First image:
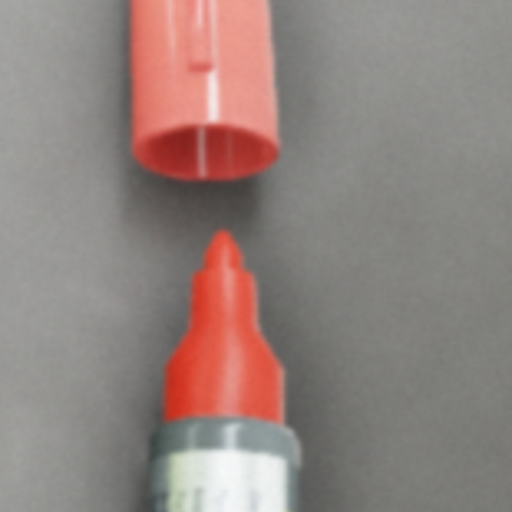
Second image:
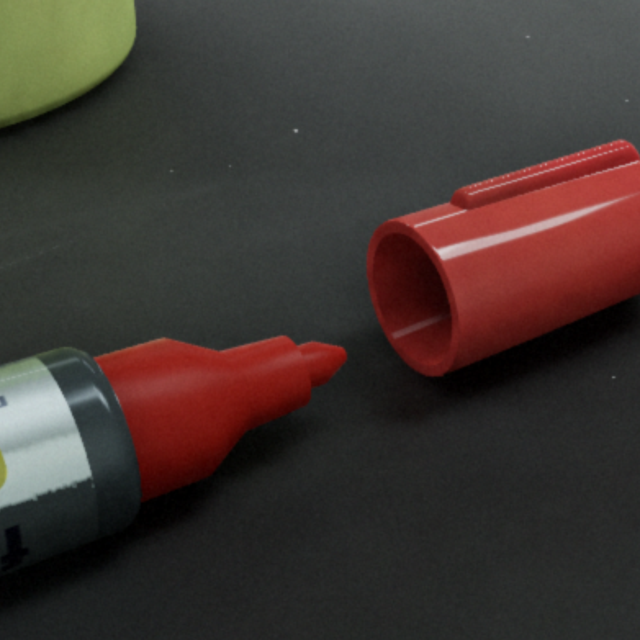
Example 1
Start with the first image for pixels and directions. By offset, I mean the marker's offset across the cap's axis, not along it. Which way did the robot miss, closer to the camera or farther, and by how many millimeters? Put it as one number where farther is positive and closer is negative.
+2.5 mm

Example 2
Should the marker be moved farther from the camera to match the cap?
No

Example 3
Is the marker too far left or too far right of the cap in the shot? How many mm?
Right, 1.8 mm
